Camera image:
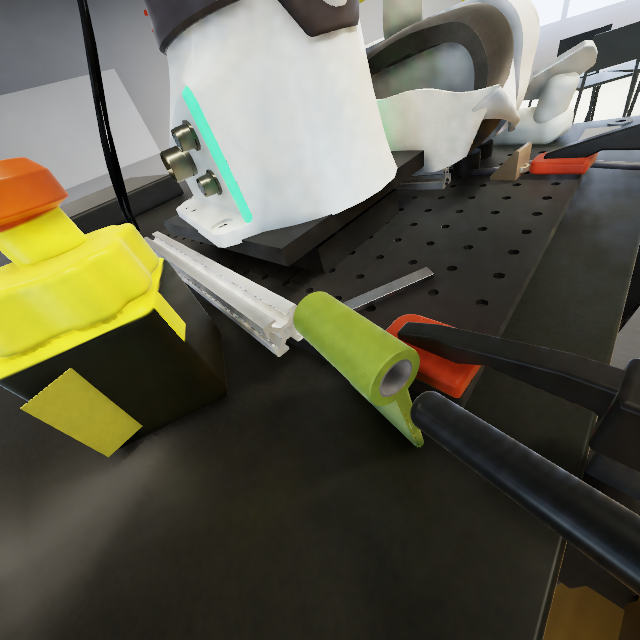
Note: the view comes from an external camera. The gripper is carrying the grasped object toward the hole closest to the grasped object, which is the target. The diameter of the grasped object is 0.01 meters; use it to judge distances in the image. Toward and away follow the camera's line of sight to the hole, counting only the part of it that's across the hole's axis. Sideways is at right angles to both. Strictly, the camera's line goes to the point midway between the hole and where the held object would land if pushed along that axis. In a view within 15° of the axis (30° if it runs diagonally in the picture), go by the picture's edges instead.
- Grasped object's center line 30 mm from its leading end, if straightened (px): (549, 510)
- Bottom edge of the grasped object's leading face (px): (408, 418)
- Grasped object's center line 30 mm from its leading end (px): (558, 499)
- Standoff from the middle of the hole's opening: 8.3 mm
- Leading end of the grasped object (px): (418, 403)
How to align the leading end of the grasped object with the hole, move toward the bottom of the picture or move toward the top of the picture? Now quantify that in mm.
Up, 1.6 mm
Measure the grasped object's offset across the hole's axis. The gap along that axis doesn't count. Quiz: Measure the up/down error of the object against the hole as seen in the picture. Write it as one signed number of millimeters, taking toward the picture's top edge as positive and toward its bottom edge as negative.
-1.6 mm
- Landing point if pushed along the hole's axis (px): (394, 384)
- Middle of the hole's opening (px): (396, 378)
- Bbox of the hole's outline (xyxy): [381, 361, 410, 394]
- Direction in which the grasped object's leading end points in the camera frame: [-0.58, -0.35, 0.74]
